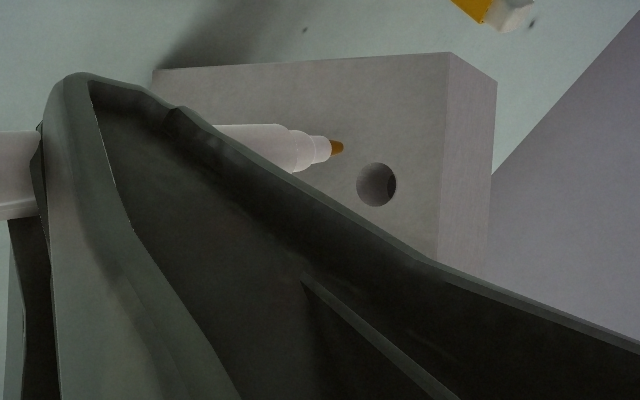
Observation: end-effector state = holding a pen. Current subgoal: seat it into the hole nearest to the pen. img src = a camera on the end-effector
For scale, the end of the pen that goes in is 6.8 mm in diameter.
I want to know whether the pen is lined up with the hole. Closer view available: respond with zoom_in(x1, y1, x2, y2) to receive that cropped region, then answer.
zoom_in(220, 10, 460, 250)
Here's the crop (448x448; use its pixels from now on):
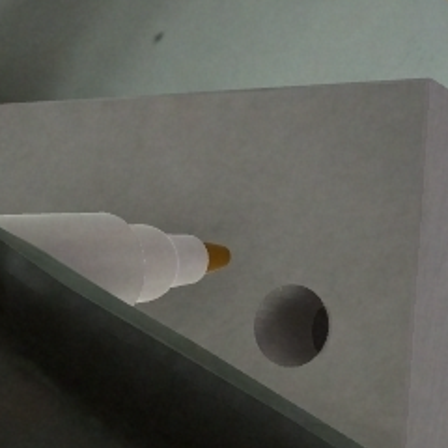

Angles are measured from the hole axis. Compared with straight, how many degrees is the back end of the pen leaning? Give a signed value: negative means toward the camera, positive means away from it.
+4.7°

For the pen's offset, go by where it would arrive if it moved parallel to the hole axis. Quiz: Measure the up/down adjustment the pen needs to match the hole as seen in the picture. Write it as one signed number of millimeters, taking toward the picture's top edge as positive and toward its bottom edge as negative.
-5.9 mm

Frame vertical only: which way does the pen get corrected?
Toward the bottom

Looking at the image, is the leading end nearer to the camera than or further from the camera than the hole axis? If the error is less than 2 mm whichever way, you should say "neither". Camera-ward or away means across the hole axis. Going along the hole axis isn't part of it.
neither

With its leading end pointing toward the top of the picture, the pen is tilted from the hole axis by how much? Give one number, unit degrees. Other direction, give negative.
8.8

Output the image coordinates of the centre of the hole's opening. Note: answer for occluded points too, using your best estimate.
(290, 325)

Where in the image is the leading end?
(223, 256)

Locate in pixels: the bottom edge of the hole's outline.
(284, 367)

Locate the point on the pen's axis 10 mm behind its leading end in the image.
(158, 261)

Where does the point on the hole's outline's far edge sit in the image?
(254, 319)

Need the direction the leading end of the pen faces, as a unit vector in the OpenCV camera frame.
[0.60, -0.11, 0.79]

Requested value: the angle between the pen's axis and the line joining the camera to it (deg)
35.4

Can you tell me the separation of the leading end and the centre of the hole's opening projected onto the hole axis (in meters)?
0.0168

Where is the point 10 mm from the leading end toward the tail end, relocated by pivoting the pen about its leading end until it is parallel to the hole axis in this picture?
(167, 245)

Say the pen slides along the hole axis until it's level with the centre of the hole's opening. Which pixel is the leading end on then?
(300, 271)
